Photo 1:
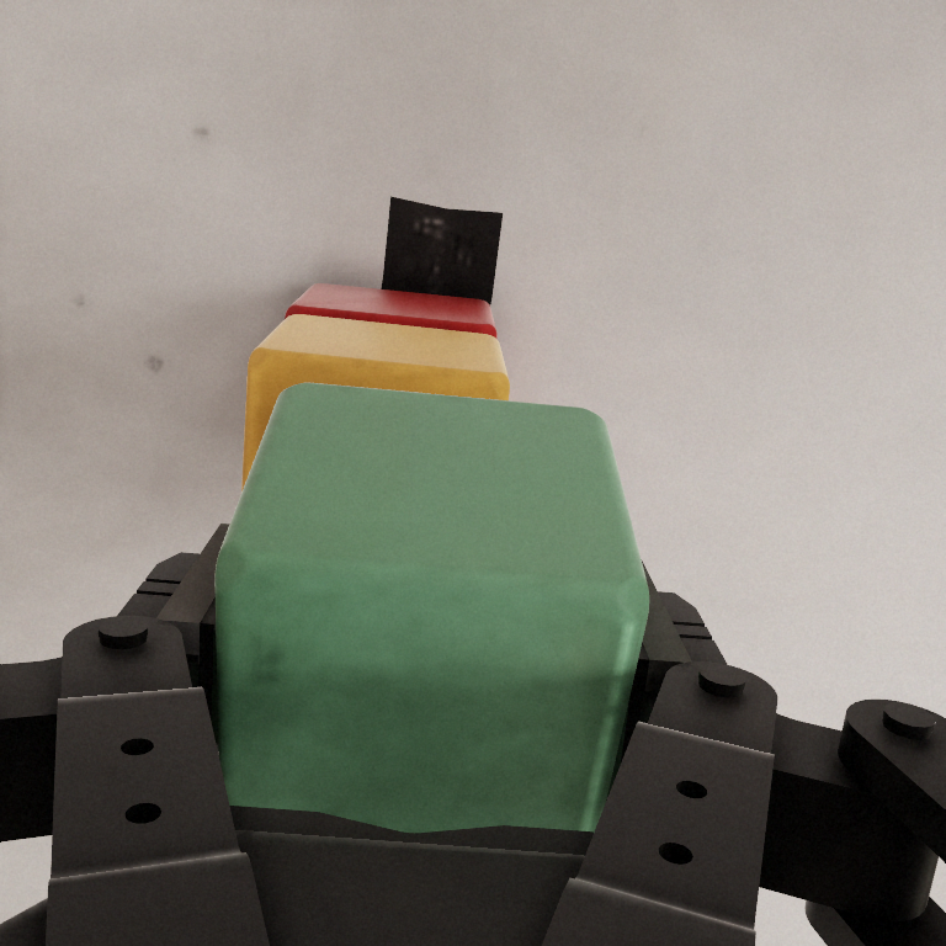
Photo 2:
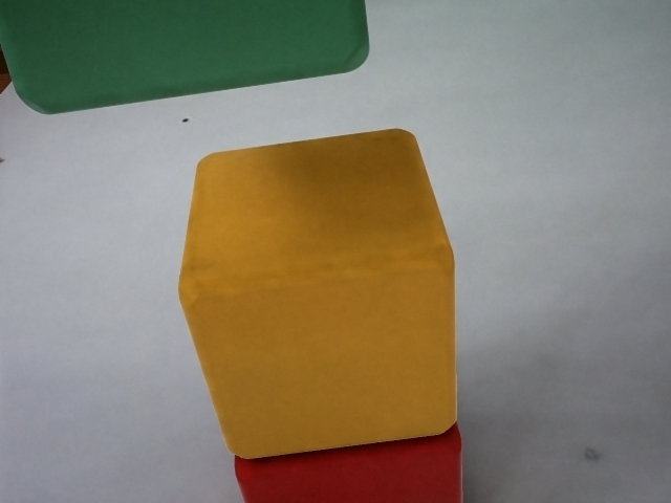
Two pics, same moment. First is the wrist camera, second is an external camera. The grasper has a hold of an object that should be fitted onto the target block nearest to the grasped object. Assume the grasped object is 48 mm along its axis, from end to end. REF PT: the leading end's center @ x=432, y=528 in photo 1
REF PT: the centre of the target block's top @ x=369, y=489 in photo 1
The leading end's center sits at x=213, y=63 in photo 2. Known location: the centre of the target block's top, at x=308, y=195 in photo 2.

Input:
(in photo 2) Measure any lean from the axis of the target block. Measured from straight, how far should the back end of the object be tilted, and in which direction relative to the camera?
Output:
12°, toward the camera

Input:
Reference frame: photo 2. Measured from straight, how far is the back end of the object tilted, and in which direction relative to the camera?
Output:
12°, away from the camera

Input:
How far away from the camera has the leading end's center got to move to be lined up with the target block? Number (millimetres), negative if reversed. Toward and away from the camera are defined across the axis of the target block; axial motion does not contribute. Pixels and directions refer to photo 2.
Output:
3.5

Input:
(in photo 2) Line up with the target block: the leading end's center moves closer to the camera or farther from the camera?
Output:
farther

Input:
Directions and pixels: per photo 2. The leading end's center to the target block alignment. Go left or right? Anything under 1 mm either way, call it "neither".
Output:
right

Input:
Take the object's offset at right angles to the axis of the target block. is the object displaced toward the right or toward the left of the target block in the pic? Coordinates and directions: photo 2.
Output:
toward the left

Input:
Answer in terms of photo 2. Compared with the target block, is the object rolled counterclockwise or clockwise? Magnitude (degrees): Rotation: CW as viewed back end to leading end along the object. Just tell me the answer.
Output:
counterclockwise, 1 degree
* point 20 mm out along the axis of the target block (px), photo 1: x=360, y=526
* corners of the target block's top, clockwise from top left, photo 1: x=247, y=351, x=510, y=378, x=481, y=617, x=235, y=594
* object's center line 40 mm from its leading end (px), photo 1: x=421, y=700
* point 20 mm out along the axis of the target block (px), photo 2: x=293, y=100
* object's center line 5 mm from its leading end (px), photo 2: x=207, y=32
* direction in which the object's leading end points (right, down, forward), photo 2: [0.13, 0.90, 0.42]
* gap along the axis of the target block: 30.4 mm
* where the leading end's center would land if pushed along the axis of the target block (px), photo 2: x=247, y=216
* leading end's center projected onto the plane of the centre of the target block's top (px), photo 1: x=434, y=472

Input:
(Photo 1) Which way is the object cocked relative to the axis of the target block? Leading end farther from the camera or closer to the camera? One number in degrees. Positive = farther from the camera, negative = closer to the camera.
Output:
-12

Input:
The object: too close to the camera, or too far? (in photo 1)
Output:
Too close
